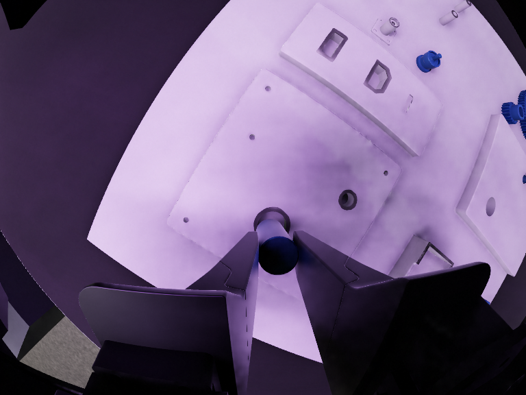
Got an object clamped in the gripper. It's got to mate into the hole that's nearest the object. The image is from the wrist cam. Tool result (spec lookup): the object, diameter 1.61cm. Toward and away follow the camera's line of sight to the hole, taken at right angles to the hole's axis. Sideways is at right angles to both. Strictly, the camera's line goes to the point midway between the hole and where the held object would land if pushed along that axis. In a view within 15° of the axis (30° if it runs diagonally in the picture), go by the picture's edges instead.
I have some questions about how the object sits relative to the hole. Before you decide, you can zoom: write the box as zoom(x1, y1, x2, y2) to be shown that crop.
zoom(220, 180, 320, 280)
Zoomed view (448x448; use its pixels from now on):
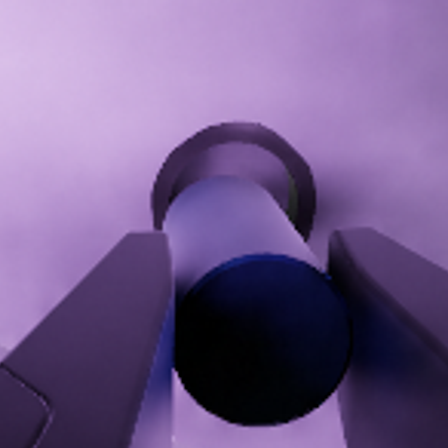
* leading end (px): (223, 235)
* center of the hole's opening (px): (234, 206)
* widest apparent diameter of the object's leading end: 124 px
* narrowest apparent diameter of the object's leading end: 120 px
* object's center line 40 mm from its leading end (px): (254, 315)
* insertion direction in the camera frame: [-0.08, -0.13, 0.99]
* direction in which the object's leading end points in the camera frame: [-0.05, -0.05, 1.00]
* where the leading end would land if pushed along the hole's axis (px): (222, 230)
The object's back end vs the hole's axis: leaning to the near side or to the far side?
near side
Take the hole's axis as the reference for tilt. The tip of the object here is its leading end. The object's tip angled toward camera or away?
away
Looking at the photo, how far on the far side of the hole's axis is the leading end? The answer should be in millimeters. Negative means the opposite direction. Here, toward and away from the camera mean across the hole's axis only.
+2.4
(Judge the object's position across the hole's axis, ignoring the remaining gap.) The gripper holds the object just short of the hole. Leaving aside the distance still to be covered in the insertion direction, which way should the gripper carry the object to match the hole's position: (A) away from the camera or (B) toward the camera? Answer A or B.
B
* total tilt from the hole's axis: 5°
